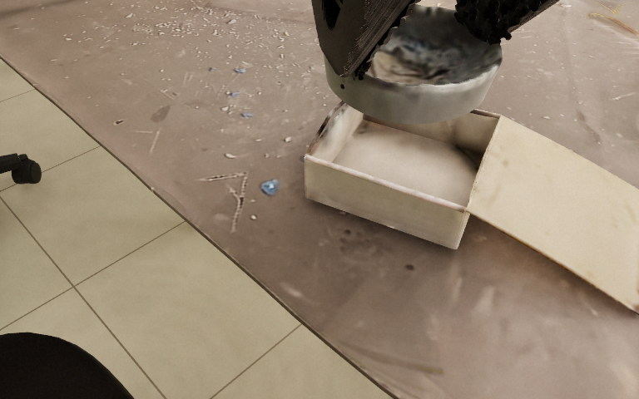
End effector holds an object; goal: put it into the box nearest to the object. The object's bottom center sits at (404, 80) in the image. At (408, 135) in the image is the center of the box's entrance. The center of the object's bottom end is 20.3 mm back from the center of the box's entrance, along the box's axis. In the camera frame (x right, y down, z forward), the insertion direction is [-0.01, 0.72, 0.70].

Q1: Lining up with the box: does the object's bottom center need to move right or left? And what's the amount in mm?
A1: 4 mm right

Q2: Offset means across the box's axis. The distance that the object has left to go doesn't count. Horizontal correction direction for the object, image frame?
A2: right

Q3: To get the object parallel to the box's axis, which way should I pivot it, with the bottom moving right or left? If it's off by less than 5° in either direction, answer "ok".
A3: ok

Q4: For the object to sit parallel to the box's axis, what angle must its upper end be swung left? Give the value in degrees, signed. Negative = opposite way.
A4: +1

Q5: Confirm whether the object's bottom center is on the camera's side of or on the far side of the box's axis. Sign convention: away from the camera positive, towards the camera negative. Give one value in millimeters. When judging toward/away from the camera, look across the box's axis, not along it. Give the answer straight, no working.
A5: +1

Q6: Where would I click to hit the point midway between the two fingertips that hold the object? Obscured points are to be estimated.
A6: (406, 48)

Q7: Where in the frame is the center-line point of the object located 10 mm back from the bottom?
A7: (409, 51)

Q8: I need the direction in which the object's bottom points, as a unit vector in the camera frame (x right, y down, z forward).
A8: [-0.03, 0.71, 0.70]

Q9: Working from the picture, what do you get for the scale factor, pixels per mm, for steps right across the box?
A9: 3.0

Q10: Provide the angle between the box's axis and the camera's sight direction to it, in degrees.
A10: 54

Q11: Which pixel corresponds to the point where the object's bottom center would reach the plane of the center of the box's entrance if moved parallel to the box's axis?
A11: (397, 133)
